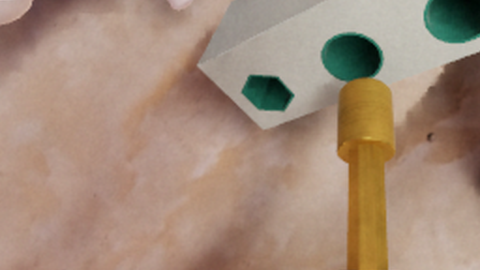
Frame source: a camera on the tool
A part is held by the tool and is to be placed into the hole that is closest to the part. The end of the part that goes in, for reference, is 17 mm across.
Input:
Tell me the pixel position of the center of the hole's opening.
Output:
(352, 58)

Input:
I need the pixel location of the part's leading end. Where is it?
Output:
(365, 91)

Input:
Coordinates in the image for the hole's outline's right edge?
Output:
(380, 62)

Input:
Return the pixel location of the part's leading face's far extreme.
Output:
(362, 106)

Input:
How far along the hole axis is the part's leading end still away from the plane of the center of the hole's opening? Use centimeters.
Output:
1.43 cm

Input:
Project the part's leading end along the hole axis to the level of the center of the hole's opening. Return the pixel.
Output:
(368, 63)

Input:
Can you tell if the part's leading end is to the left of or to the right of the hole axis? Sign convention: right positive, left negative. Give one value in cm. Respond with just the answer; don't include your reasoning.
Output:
0.56

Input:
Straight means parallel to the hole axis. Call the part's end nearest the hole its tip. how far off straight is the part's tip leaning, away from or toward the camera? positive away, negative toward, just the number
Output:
-10.1°

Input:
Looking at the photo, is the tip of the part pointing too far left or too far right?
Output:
It's pointing too far left.
